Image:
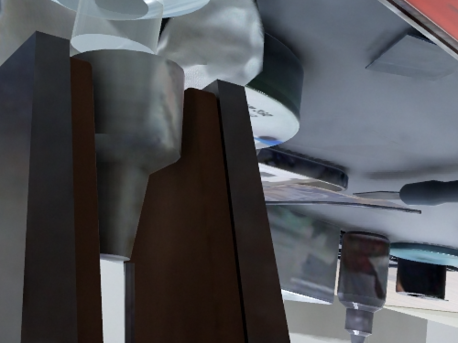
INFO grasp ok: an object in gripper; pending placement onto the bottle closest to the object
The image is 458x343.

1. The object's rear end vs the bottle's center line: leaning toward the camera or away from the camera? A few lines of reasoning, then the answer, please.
Leading end at (123, 71)
20 mm back along its center line: (109, 259)
If it were straight, that would be at (91, 258)
The difference has a component of 1.1 px toward the camera
At about 0.84 px/mm, that's 1.1 / 0.84 = 1.3 mm
Its rear end leans asin(1.3 / 20) = 4° that way, so its leading end points away from the camera
Answer: toward

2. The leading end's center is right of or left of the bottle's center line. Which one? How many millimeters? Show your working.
Leading end at (123, 71), bottle at (112, 50)
Gap along the axis ≈ 3.4 mm
Pushed straight on, it lands at (129, 41)
Its miss has a component of 14.5 px right
Scale that way ≈ 9.1 px/mm
Offset = 14.5 / 9.1 = 1.6 mm
Answer: right, 1.6 mm

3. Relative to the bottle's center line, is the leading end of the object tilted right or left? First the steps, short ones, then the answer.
Leading end at (123, 71)
20 mm back along its center line: (109, 259)
If it were straight, that would be at (91, 258)
The difference has a component of 17.4 px right
At about 10.03 px/mm, that's 17.4 / 10.03 = 1.7 mm
Its rear end leans asin(1.7 / 20) = 5° that way, so its leading end points left
Answer: left

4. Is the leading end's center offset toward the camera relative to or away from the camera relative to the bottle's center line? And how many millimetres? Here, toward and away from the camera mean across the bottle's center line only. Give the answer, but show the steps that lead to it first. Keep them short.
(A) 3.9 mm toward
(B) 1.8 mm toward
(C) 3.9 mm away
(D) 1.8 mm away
Leading end at (123, 71), bottle at (112, 50)
Gap along the axis ≈ 3.4 mm
Pushed straight on, it lands at (129, 41)
Its miss has a component of 10.9 px toward the camera
Scale that way ≈ 2.8 px/mm
Offset = 10.9 / 2.8 = 3.9 mm
Answer: A
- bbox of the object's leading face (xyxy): [64, 49, 184, 91]
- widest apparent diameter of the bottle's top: 85 px
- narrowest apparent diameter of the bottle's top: 26 px
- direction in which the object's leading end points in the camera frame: [0.11, -0.93, 0.35]
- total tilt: 6°
